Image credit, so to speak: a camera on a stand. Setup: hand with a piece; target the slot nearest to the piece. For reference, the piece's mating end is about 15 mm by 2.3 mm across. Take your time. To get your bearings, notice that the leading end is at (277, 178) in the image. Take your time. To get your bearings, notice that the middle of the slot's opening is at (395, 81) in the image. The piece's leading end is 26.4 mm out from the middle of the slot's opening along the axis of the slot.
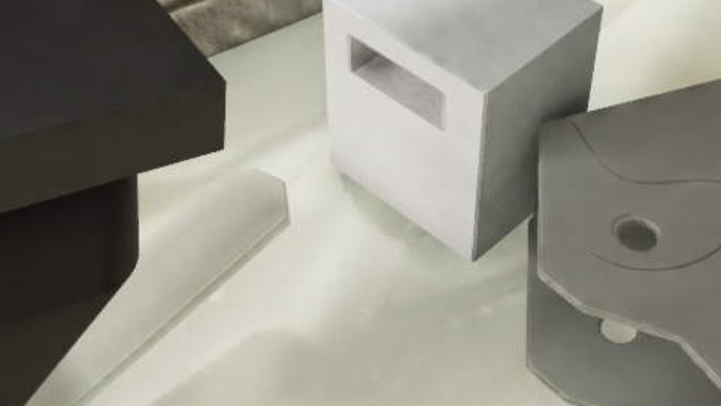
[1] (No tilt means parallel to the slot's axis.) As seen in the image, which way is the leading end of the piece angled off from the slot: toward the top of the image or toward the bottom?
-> top

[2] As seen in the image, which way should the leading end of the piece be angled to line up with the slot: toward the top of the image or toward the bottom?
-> bottom

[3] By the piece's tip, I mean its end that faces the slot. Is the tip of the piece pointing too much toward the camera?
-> Yes

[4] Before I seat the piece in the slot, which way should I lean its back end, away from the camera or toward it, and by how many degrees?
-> Toward the camera, by 7 degrees.

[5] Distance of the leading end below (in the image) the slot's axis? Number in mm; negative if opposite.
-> 1.7

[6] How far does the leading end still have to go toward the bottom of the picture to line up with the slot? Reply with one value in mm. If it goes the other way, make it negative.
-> -1.7

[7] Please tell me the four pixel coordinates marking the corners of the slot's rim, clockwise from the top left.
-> (350, 35), (443, 93), (441, 129), (351, 70)

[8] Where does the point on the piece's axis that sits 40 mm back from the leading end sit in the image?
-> (75, 350)

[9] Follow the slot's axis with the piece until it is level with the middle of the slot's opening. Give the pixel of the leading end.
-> (394, 95)

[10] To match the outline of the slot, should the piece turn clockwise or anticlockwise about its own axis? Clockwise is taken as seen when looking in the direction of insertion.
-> Clockwise

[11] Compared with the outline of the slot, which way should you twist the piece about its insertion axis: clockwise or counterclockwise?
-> Twist it clockwise.

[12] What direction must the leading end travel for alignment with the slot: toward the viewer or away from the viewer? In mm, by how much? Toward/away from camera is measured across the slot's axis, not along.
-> Toward, 2.6 mm

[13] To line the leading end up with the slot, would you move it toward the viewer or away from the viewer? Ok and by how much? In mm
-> Toward, 2.6 mm
